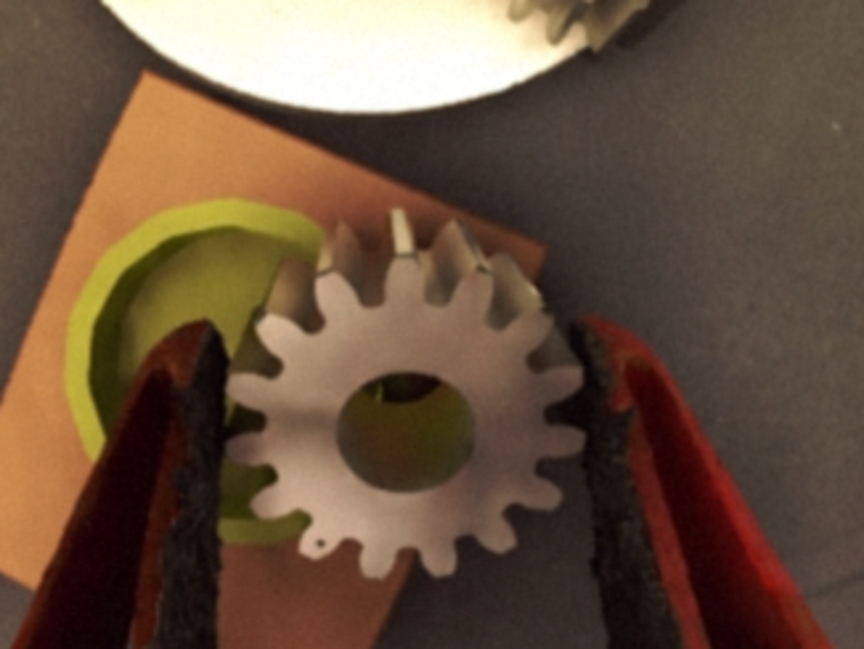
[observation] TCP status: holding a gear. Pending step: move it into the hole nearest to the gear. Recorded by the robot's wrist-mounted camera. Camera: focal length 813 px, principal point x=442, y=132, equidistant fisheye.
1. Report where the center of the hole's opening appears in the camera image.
x=229, y=376
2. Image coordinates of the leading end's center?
x=398, y=354
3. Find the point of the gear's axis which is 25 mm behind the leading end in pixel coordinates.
x=406, y=434
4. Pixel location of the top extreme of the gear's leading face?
x=400, y=208
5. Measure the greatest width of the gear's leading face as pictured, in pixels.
296 px
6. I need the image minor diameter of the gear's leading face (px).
272 px
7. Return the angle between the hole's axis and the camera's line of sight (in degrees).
12 degrees
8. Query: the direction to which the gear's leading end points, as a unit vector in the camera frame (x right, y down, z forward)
[-0.09, -0.10, 0.99]
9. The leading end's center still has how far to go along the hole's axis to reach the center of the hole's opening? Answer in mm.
Can't tell exactly when looking along the axis: probably 0 to 13 mm. A look from the side would help.
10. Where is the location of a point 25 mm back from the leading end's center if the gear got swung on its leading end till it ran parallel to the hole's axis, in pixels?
x=403, y=374
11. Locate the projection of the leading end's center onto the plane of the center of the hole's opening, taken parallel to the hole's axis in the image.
x=397, y=350
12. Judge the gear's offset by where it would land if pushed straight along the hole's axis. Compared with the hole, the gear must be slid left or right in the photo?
Left
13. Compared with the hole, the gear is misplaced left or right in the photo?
Right
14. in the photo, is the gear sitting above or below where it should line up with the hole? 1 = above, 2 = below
1
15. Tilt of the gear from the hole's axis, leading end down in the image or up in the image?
Up
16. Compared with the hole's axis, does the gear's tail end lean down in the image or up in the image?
Down
